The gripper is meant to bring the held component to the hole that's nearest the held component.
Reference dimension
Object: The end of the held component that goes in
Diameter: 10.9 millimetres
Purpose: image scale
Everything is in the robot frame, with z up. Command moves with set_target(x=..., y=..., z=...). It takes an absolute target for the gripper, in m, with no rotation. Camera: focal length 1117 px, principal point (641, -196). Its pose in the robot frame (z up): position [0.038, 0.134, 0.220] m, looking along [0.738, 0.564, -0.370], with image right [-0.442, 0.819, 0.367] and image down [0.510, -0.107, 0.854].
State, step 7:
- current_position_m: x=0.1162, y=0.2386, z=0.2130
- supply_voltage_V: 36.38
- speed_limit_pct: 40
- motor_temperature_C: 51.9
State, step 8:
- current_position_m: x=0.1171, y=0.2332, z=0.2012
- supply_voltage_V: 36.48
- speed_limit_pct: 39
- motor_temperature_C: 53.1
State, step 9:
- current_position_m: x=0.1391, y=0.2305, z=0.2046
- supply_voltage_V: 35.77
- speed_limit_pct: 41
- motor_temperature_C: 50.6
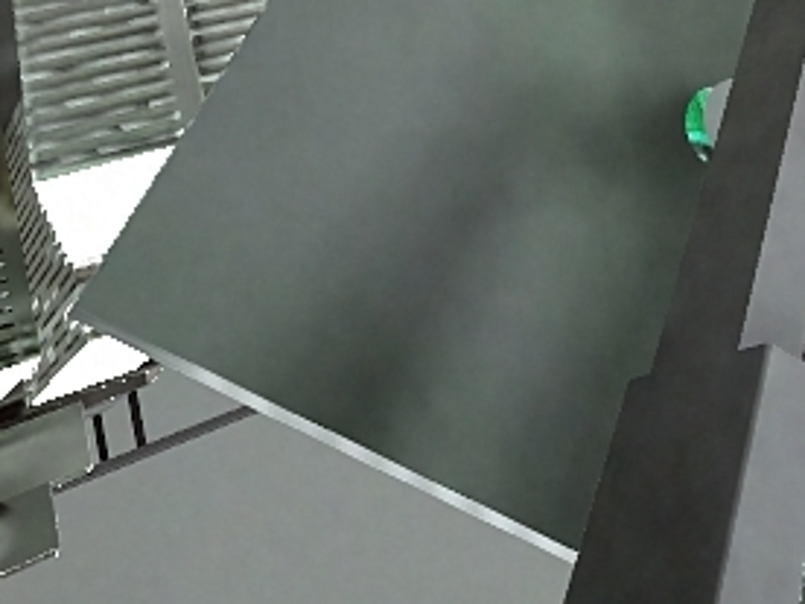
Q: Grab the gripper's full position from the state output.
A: x=0.1391, y=0.2305, z=0.2046
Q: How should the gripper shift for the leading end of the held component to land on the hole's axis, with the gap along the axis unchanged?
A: set_target(x=0.1391, y=0.2305, z=0.2047)
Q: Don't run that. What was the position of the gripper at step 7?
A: x=0.1162, y=0.2386, z=0.2130
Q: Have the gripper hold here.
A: set_target(x=0.1391, y=0.2305, z=0.2046)
